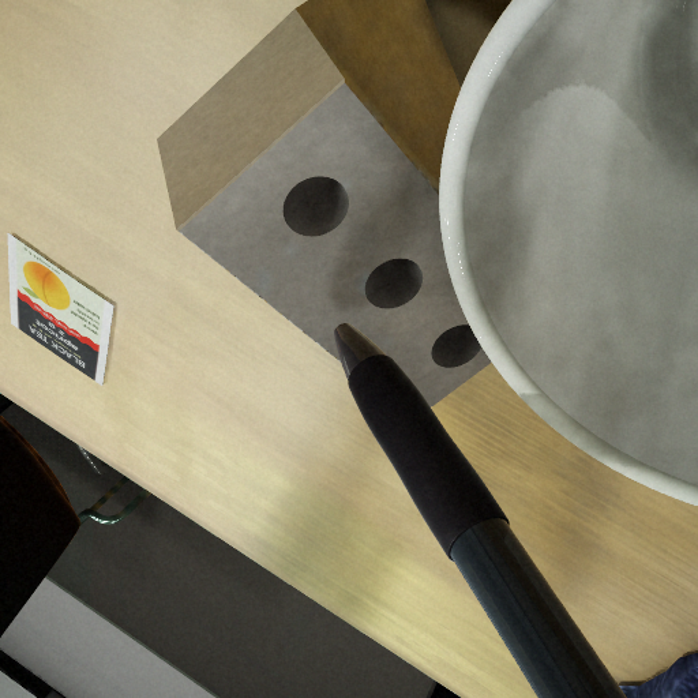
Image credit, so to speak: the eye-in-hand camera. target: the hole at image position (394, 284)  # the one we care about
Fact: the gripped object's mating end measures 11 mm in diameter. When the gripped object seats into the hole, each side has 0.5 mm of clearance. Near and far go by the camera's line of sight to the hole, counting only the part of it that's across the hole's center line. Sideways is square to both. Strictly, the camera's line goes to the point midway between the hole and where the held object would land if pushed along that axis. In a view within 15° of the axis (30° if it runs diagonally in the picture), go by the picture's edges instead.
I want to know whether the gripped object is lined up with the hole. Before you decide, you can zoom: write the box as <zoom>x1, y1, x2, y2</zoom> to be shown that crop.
<zoom>210, 200, 490, 480</zoom>
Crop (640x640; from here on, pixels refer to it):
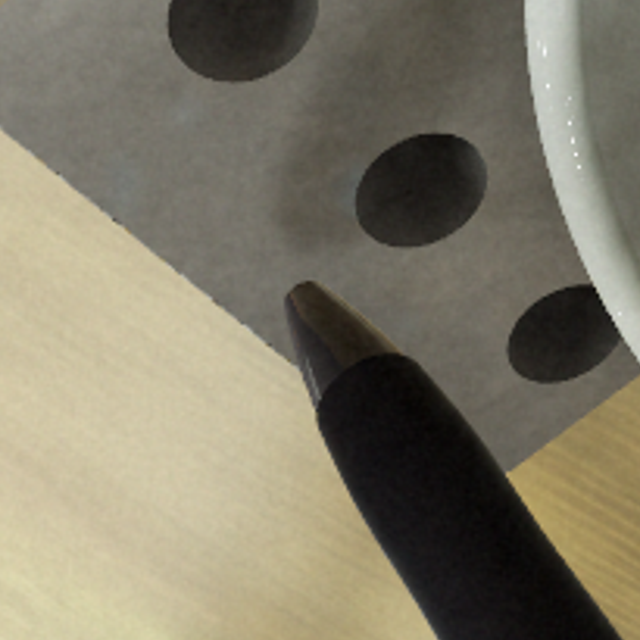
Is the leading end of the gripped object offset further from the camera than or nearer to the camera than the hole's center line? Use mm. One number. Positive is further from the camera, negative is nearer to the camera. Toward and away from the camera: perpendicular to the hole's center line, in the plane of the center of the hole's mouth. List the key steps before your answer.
Leading end at x=303, y=297, hole at x=421, y=191
Gap along the axis ≈ 4.2 mm
Pushed straight in, it lands at x=291, y=268
Its miss has a component of 10.8 px further from the camera
Scale that way ≈ 8.73 px/mm
Offset = 10.8 / 8.73 = 1.2 mm
Final answer: 1.2
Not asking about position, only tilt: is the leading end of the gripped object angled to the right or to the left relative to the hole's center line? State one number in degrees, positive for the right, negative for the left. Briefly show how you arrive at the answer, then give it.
Leading end at x=303, y=297
30 mm back along its center line: x=458, y=538
If it were straight, that would be at x=411, y=545
The difference has a component of 45.0 px to the right
At about 13.47 px/mm, that's 45.0 / 13.47 = 3.3 mm
Its rear end leans asin(3.3 / 30) = 6° that way, so its leading end points to the left
Final answer: -6
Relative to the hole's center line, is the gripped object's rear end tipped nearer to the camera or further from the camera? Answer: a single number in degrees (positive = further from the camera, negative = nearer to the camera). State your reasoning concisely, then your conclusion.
Leading end at x=303, y=297
30 mm back along its center line: x=458, y=538
If it were straight, that would be at x=411, y=545
The difference has a component of 16.4 px further from the camera
At about 8.66 px/mm, that's 16.4 / 8.66 = 1.9 mm
Its rear end leans asin(1.9 / 30) = 4° that way, so its leading end points nearer to the camera
Final answer: 4
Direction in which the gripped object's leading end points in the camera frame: [-0.39, -0.62, 0.68]
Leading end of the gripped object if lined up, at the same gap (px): x=437, y=219
